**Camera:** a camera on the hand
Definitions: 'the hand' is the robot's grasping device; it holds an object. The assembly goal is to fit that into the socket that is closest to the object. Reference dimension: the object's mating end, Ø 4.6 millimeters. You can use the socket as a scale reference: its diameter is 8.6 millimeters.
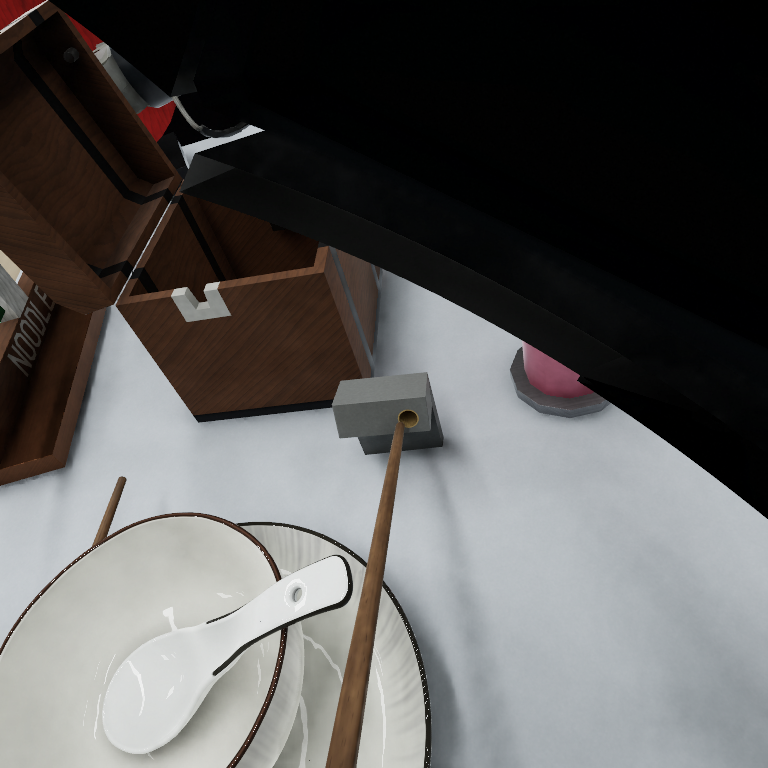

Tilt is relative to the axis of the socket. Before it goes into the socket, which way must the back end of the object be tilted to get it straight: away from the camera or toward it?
The back end must be tilted 3° away from the camera.
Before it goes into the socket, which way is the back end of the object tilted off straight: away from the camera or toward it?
The back end is tilted 3° toward the camera.
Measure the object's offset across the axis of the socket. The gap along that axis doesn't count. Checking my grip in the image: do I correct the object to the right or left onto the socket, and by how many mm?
Right, 3 mm
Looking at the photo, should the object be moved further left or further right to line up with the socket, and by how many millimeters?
Further right, 3 mm
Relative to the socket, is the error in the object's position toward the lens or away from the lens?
Away from the lens
